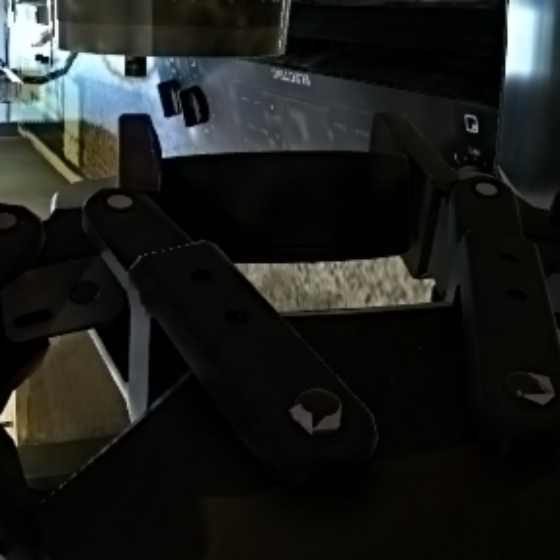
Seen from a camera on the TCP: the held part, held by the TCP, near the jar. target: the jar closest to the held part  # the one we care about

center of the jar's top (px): (167, 48)
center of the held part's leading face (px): (276, 161)
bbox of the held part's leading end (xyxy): [145, 150, 408, 169]
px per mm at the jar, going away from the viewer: 0.5
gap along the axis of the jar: 22.5 mm
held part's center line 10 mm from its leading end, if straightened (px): (274, 208)

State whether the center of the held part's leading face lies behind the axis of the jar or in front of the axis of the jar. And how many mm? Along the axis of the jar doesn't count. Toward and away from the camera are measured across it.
Unclear from this view: probably between 5.0 mm in front and 12.0 mm behind. I'd look again from closer, or from another side.

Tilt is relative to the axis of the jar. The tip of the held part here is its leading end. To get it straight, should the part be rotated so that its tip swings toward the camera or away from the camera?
Toward the camera

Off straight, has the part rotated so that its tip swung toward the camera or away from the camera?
Away from the camera

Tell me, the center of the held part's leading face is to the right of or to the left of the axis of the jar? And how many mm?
right, 23.5 mm

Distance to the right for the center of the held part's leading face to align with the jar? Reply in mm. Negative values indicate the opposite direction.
-23.5
